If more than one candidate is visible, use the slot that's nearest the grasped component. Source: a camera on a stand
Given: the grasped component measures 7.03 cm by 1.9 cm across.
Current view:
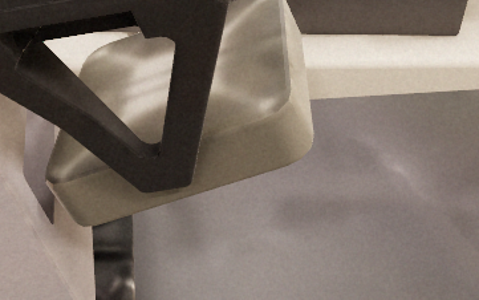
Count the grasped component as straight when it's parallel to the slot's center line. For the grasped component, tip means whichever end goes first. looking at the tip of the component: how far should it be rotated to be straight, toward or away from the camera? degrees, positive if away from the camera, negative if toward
-14.6°

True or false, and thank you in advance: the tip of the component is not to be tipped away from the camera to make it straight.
True

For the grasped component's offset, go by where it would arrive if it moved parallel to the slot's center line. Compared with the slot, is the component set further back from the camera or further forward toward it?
Further forward

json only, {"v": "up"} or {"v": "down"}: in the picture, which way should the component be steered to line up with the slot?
{"v": "up"}

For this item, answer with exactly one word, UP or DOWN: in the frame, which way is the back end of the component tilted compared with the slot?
DOWN
